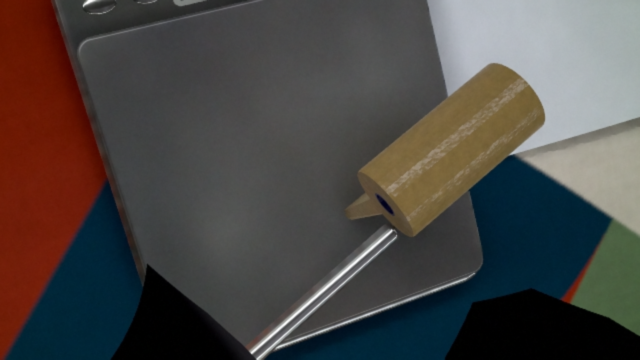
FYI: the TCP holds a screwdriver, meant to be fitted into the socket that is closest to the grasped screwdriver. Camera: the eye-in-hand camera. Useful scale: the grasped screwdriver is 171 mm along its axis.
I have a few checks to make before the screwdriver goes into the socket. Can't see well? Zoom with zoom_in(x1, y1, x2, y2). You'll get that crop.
zoom_in(280, 160, 430, 310)
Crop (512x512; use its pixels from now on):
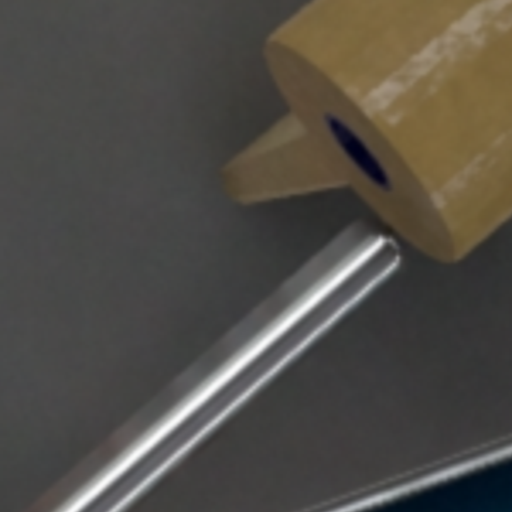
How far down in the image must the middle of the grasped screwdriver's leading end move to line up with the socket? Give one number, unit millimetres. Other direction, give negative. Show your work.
Leading end at (390, 235), socket at (357, 152)
Gap along the axis ≈ 1.5 mm
Pushed straight in, it lands at (409, 220)
Its miss has a component of 84.8 px down in the image
Scale that way ≈ 15.99 px/mm
Offset = 84.8 / 15.99 = 5.3 mm
Answer: -5.3
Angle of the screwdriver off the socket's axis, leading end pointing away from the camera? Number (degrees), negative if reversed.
0
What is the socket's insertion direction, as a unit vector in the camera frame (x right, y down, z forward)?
[0.77, -0.63, 0.15]
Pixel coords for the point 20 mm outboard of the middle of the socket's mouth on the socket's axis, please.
(113, 358)
